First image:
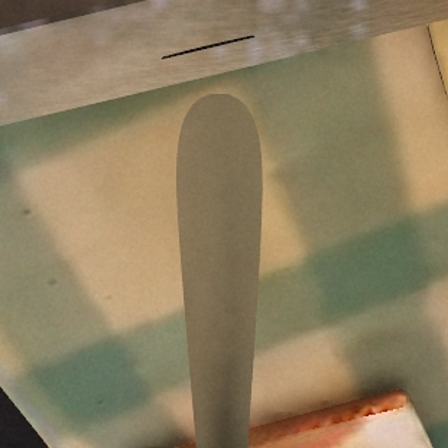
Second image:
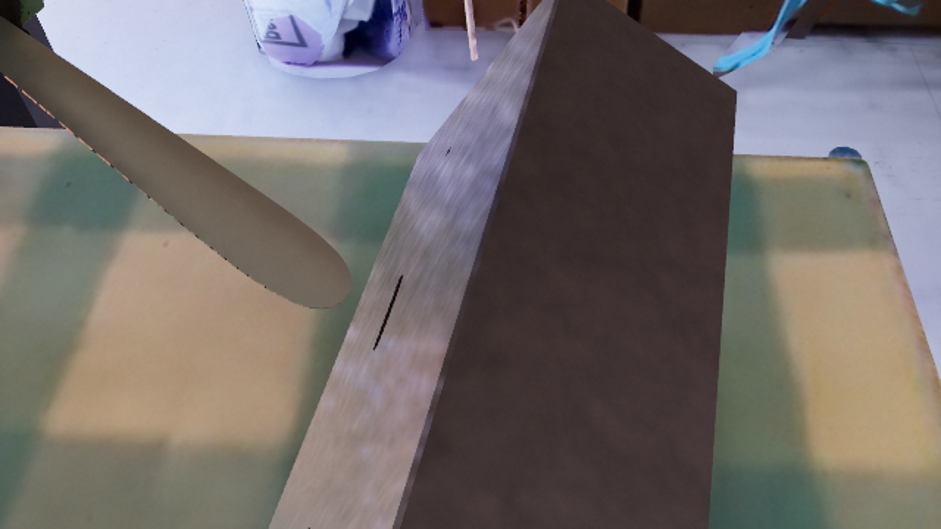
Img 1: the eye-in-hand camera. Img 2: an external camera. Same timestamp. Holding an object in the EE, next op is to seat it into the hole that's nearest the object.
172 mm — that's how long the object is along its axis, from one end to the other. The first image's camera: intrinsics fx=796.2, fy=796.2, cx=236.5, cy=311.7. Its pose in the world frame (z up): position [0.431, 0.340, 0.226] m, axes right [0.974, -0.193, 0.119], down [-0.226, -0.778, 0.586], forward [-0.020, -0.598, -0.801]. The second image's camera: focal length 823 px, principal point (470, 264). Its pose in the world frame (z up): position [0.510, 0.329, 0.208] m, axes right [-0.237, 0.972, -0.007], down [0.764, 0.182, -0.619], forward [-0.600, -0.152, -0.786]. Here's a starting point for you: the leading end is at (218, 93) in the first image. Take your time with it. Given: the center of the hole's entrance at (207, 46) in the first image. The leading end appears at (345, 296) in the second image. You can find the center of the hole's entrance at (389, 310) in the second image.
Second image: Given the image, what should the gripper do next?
Swing the object's back end 8 degrees down in the image and 12 degrees closer to the camera, pivoting on its leading end. Move the object 1.4 mm up in the image and 2.2 mm closer to the camera. Then slide it straight in.
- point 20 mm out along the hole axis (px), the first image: (234, 162)
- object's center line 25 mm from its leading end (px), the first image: (220, 235)
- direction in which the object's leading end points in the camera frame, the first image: [-0.01, -0.98, -0.21]
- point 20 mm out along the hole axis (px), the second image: (286, 256)
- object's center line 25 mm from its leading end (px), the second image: (226, 213)
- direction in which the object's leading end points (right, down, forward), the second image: [0.81, 0.58, 0.05]
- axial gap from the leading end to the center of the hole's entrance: 7.7 mm
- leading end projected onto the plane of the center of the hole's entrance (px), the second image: (383, 316)
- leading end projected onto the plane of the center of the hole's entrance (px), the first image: (208, 50)
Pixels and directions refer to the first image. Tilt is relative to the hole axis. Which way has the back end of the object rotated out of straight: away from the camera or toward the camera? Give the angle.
Away from the camera, 6°
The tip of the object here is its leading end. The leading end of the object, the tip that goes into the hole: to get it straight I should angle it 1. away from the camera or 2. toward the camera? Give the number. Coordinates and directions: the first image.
1
